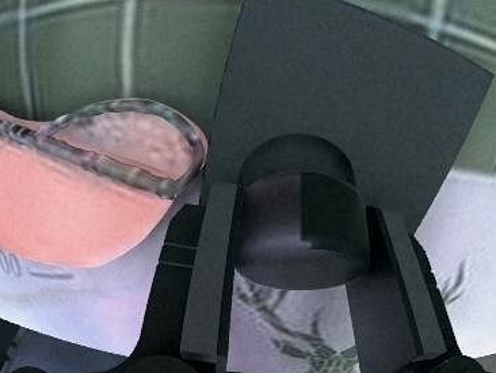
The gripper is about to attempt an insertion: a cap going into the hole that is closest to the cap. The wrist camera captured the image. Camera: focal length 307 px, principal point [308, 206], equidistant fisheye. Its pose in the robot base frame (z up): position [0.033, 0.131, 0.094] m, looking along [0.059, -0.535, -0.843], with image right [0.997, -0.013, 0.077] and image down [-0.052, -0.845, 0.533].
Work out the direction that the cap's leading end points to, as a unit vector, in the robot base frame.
[0.06, 0.44, -0.90]
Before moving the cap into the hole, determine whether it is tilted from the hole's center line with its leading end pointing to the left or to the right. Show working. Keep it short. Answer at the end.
Leading end at [301, 205]
10 mm back along its center line: [301, 242]
If it were straight, that would be at [303, 229]
The difference has a component of 3.7 px to the left
At about 4.56 px/mm, that's 3.7 / 4.56 = 0.8 mm
Its back end leans asin(0.8 / 10) = 5° that way, so its leading end points to the right
Answer: Right
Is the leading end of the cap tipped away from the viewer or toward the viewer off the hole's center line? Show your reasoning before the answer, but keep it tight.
If it were straight, the cap would be seen about 32° from end-on
It's seen about 58° from end-on
Its back end leans 58 - 32 = 26° away from the viewer, so its leading end points toward the viewer
Answer: Toward
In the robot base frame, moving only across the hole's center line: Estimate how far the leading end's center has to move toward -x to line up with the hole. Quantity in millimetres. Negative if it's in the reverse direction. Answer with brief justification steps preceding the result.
Move to the right ≈ -0.8 mm, along [1.00, 0.05, 0.00]
Move away from the viewer ≈ -0.3 mm, along [0.05, -1.00, 0.00]
x: -0.8 × 1.0 + -0.3 × 0.05 = -0.8 mm
Answer: +0.8
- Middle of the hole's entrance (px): [296, 190]
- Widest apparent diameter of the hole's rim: 119 px
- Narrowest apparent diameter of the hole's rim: 104 px
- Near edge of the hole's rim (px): [291, 133]
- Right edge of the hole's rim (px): [356, 185]
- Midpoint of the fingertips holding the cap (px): [301, 243]
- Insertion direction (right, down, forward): [-0.08, -0.53, 0.84]
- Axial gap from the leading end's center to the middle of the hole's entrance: 6.6 mm
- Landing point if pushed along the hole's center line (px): [299, 191]
